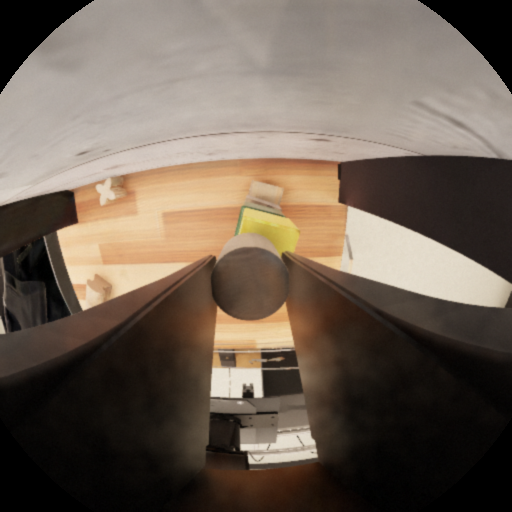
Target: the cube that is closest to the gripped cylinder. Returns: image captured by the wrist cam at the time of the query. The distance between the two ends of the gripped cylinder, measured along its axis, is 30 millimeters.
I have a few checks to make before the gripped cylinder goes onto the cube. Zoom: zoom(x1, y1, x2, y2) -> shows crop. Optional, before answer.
zoom(170, 200, 360, 390)
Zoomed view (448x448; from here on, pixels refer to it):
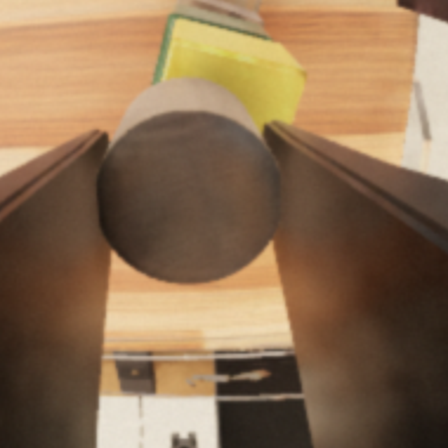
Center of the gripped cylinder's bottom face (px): (186,145)
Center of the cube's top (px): (223,122)
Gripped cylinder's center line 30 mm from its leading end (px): (189,204)
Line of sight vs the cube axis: 20°
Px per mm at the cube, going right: 4.9
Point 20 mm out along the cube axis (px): (230,163)
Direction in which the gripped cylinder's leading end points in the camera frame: [-0.04, -0.26, 0.96]
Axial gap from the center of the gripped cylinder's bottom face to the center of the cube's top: 2 mm
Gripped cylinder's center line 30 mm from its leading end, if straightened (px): (185,223)
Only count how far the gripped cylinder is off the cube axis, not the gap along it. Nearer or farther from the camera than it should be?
farther
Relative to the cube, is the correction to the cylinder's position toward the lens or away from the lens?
Toward the lens
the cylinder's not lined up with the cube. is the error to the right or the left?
to the left
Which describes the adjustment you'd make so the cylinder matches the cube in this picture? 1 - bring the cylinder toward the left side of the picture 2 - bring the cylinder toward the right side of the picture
2
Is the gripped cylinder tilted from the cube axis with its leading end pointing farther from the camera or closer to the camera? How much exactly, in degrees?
Farther, 6°
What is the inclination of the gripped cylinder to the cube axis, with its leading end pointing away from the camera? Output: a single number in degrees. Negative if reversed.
6
